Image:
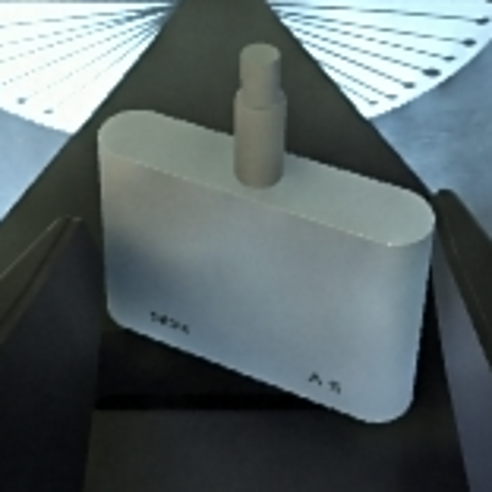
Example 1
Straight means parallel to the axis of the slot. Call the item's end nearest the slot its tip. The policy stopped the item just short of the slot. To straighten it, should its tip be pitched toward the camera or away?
Its tip should be pitched away from the camera.
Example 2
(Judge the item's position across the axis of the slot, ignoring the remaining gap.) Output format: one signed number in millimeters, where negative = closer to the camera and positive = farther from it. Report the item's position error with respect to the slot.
1.0
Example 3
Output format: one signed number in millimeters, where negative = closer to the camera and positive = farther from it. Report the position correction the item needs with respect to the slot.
-1.0
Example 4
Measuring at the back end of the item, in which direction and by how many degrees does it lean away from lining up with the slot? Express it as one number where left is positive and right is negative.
+5.6°
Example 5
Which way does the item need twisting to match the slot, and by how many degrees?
Counterclockwise, 27.1°
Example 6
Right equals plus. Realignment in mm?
-1.7 mm
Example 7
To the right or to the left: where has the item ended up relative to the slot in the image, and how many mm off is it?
To the right, 1.7 mm
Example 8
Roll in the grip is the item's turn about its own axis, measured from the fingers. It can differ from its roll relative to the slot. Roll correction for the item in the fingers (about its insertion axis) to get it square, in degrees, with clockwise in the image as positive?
-23.3°
